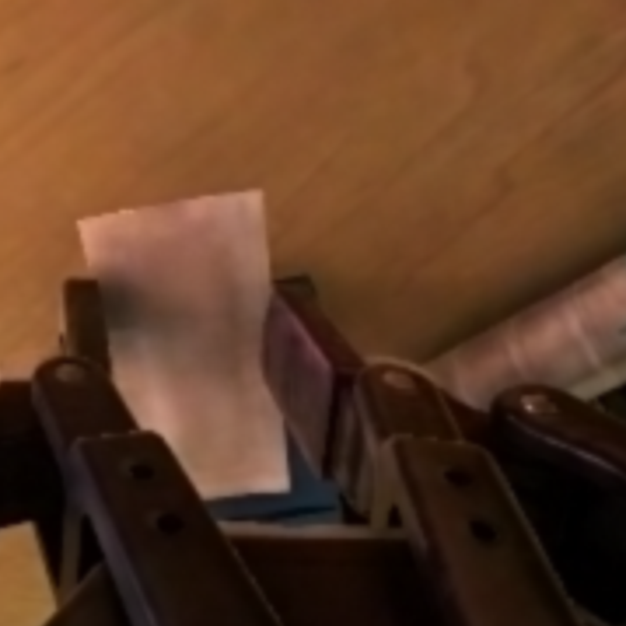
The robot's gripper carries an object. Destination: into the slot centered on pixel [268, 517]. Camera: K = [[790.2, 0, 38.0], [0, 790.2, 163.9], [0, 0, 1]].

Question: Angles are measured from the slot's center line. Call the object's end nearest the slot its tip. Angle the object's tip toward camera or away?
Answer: away

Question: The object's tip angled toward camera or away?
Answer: toward

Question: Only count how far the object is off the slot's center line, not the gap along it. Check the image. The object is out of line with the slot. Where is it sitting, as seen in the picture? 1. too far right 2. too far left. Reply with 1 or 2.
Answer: 2

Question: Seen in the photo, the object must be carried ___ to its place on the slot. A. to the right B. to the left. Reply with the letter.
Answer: A

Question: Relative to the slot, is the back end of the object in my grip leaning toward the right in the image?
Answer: Yes
